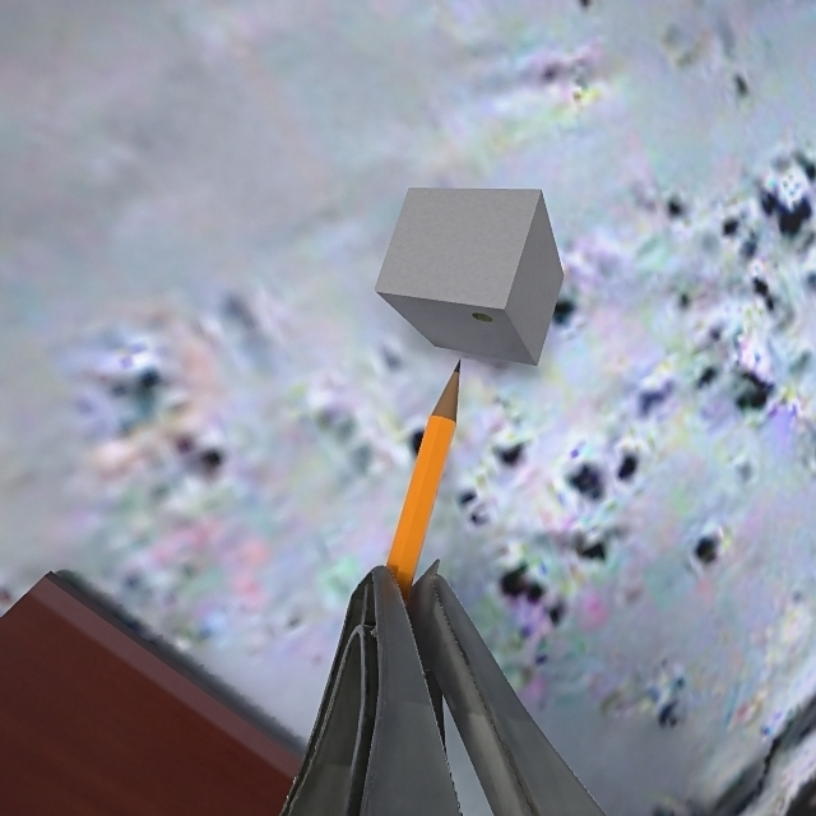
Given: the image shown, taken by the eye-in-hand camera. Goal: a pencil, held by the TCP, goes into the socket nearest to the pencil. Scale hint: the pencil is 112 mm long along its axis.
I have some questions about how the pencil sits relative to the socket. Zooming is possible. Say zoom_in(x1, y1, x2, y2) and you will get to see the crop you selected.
zoom_in(330, 260, 560, 490)
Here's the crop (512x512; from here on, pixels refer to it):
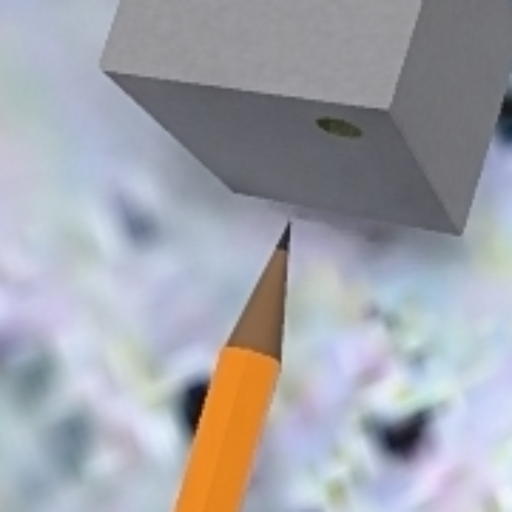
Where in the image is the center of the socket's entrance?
(339, 128)
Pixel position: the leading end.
(290, 220)
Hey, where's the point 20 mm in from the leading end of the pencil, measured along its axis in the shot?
(244, 382)
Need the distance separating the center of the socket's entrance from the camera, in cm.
13.2 cm
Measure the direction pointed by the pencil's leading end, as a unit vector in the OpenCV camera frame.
[0.28, -0.94, 0.19]
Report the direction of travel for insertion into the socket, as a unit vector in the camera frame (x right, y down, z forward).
[0.31, -0.95, 0.10]
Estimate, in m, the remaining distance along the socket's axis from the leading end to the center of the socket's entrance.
0.0140 m
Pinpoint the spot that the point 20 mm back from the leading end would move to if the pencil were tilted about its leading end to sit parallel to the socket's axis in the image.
(239, 382)
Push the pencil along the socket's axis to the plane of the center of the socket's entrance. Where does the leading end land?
(325, 110)
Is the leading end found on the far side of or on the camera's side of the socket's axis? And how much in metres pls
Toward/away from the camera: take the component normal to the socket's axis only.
0.0048 m to the camera's side
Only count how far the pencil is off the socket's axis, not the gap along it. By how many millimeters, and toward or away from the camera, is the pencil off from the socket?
4.8 mm toward the camera.
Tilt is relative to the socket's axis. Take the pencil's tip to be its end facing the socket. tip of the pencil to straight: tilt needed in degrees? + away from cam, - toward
-5°
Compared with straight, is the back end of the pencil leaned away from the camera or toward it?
Toward the camera
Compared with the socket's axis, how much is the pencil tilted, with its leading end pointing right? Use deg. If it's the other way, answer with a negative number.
-2
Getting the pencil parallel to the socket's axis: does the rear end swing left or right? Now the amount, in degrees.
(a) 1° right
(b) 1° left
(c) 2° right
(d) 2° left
d
